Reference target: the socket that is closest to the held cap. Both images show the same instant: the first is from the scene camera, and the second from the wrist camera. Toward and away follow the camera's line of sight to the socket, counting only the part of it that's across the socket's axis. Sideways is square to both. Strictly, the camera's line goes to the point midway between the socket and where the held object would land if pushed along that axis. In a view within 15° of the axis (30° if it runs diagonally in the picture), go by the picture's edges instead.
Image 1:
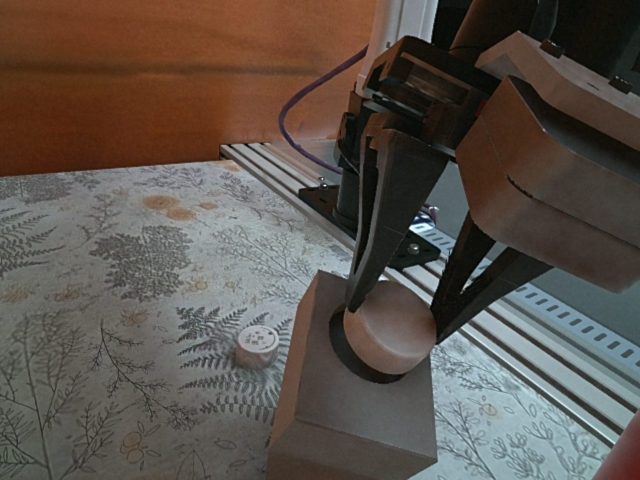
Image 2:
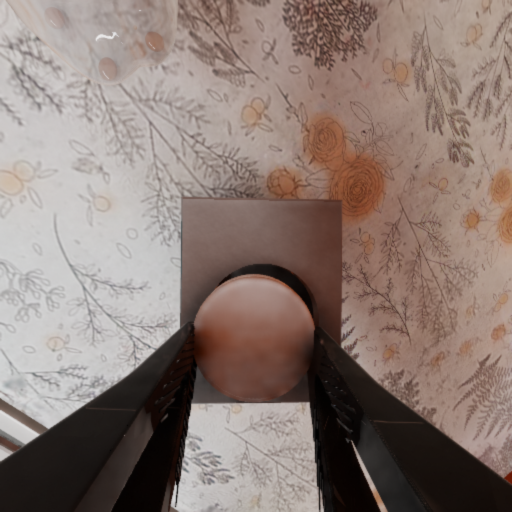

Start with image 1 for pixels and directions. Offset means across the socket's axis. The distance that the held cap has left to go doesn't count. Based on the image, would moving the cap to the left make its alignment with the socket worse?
No
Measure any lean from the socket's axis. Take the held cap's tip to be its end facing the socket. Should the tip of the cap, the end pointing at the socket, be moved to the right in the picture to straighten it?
Yes
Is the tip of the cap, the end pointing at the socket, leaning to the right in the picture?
No
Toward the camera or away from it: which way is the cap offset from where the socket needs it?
Away
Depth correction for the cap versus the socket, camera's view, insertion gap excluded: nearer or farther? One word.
nearer
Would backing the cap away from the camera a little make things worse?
Yes
